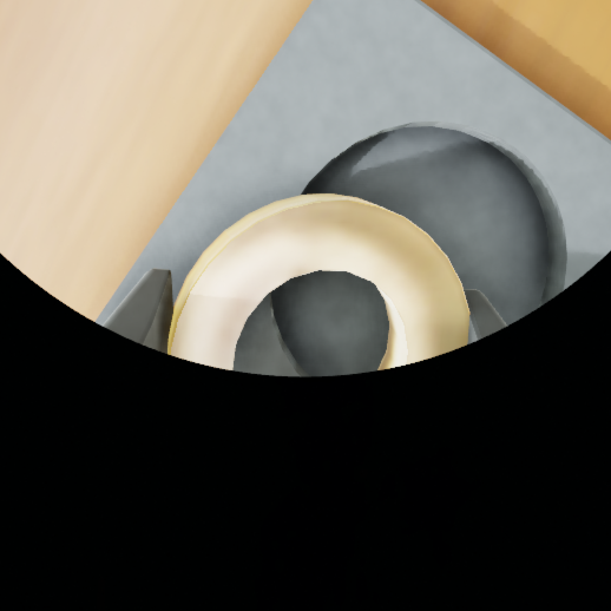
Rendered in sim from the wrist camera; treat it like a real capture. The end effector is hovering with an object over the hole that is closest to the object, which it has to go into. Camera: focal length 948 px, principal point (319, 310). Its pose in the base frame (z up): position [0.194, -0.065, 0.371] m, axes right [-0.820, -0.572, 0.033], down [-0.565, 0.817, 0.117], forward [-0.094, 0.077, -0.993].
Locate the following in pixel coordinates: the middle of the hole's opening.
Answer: (418, 273)
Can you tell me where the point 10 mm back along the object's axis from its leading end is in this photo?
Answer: (308, 349)
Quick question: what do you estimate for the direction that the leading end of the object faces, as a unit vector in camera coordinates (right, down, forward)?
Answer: [-0.03, -0.15, 0.99]
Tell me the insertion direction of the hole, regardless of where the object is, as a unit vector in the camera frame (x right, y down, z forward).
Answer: [-0.03, -0.12, 0.99]
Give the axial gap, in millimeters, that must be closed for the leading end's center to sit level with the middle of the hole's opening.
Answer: Unclear when looking along the axis: probably 6 to 22 mm. A side view would help.
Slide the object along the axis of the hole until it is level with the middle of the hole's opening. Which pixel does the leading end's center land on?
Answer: (306, 329)
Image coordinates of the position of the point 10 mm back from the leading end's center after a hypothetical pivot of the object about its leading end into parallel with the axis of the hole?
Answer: (308, 347)
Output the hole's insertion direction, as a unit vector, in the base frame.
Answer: [0.00, 0.00, -1.00]
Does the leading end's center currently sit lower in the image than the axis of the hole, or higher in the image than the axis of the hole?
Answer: Lower
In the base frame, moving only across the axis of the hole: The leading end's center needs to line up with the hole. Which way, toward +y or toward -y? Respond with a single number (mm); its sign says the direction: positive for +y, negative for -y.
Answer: -18.2
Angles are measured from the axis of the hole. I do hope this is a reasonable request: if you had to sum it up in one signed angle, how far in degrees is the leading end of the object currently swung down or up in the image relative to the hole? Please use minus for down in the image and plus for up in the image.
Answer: +2°
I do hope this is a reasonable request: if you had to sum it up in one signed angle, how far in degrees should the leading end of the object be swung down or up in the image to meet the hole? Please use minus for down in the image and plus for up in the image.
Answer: -2°
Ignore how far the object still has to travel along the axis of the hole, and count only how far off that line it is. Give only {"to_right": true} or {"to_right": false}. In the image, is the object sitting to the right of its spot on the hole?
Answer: {"to_right": false}
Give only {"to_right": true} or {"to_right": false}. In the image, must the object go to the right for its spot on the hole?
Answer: {"to_right": true}
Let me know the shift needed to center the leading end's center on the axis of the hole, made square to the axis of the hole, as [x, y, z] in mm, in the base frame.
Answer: [-9.9, -18.2, 0.0]
